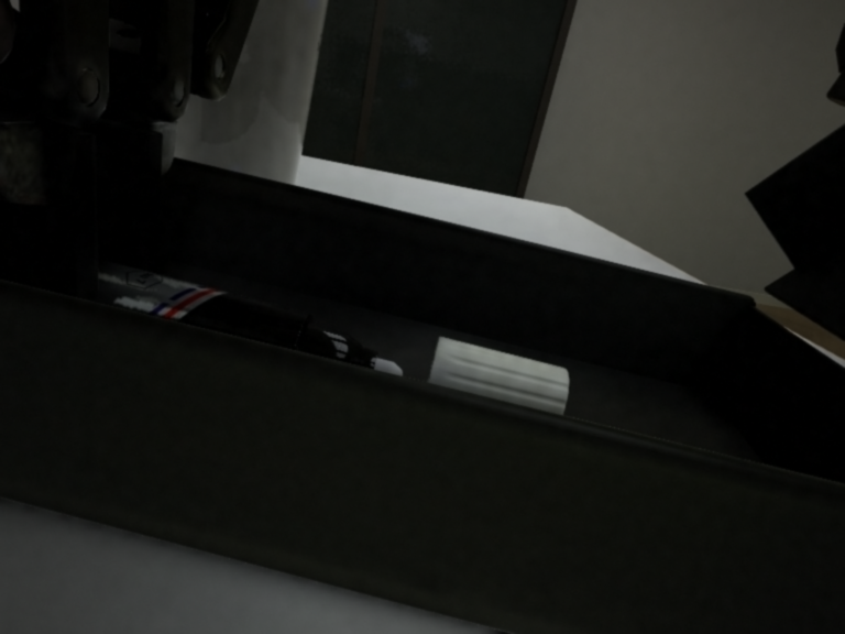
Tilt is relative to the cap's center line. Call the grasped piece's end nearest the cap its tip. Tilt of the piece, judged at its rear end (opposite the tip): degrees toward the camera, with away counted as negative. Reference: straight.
4°

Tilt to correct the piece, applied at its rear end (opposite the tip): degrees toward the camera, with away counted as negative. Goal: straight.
-4°

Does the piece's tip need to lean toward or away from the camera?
It needs to lean toward the camera.

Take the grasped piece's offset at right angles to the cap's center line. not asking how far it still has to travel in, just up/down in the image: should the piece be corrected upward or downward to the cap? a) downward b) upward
b

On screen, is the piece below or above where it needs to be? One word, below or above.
below

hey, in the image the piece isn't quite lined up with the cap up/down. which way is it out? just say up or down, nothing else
down
